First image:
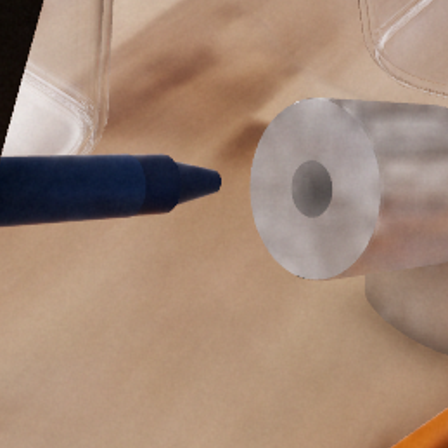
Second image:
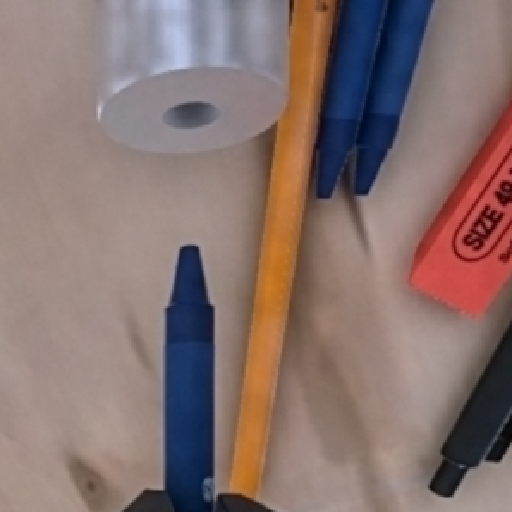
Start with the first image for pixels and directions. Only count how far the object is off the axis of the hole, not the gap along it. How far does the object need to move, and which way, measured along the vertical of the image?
2 mm toward the bottom
